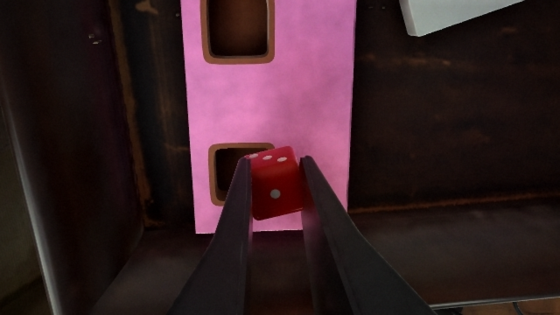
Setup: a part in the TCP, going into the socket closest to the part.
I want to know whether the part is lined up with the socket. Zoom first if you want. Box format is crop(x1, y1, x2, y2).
crop(180, 50, 390, 260)
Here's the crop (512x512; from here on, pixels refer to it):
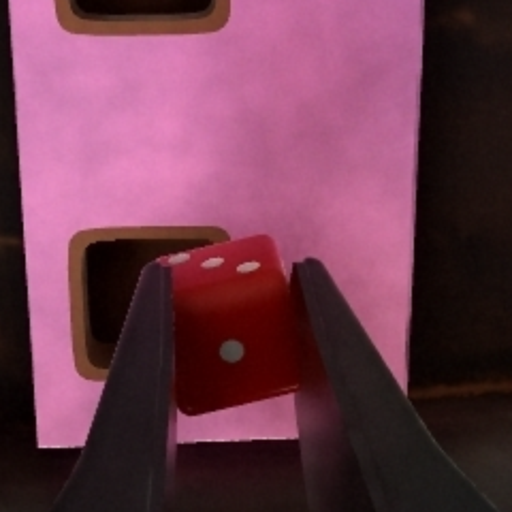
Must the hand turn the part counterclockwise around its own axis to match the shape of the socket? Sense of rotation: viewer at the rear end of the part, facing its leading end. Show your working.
Across its leading end, its midline runs from x=163, y=311 to x=284, y=282
Matched to the socket, that would run from x=162, y=298 to x=286, y=295
So it's rolled about 13° counterclockwise
Answer: no
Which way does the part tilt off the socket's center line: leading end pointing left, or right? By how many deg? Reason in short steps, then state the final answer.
Leading end at x=224, y=297
10 mm back along its center line: x=229, y=331
If it were straight, that would be at x=229, y=327
The difference has a component of 1.2 px left
At about 9.13 px/mm, that's 1.2 / 9.13 = 0.1 mm
Its rear end leans asin(0.1 / 10) = 1° that way, so its leading end points right
Answer: 1° right
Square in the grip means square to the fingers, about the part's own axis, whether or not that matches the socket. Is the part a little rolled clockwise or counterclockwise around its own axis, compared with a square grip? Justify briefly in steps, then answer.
Across its leading end, its midline runs from x=163, y=311 to x=284, y=282
Square in the fingers, that would run from x=162, y=299 to x=286, y=294
So it's rolled about 12° counterclockwise
Answer: counterclockwise
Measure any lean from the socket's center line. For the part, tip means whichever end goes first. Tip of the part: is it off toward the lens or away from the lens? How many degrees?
Toward the lens, 3°
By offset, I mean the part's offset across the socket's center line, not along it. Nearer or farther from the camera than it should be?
nearer
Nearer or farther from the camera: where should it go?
farther
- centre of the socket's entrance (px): x=152, y=304
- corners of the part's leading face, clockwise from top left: x=148, y=256, x=271, y=226, x=297, y=336, x=178, y=364
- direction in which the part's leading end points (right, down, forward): [-0.07, -0.35, 0.93]
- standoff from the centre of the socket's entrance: 10.0 mm
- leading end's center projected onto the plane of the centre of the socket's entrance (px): x=219, y=271
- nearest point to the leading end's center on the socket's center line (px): x=152, y=333
